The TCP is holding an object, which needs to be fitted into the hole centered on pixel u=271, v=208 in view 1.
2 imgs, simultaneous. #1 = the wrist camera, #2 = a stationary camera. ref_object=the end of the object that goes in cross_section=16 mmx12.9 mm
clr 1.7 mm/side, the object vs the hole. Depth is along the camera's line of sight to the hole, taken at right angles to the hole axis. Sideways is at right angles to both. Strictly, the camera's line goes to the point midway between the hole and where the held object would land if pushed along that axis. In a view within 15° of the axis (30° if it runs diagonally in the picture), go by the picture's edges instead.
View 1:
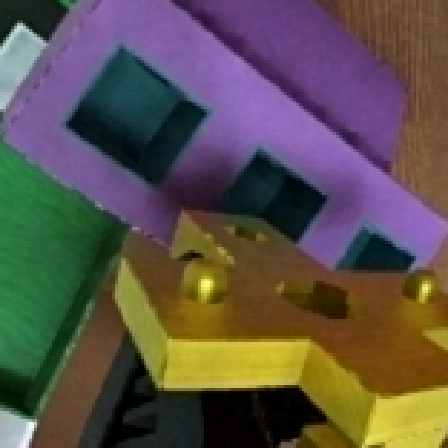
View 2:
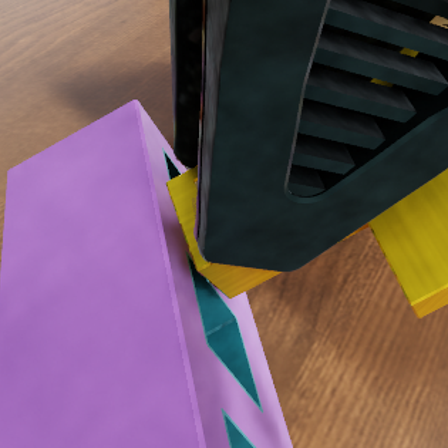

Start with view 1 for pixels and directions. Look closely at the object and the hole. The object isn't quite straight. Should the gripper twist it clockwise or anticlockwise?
clockwise

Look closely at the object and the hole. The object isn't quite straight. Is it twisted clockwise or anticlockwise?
anticlockwise

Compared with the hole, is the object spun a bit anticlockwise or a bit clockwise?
anticlockwise

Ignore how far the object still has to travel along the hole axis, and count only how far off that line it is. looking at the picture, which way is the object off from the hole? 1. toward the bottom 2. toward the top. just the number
1

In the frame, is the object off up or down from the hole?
down

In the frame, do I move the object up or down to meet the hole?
up

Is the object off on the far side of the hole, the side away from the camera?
No

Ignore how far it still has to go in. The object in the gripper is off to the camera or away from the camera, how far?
To the camera, 5 mm.

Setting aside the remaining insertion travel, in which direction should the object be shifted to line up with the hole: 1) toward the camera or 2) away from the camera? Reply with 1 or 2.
2
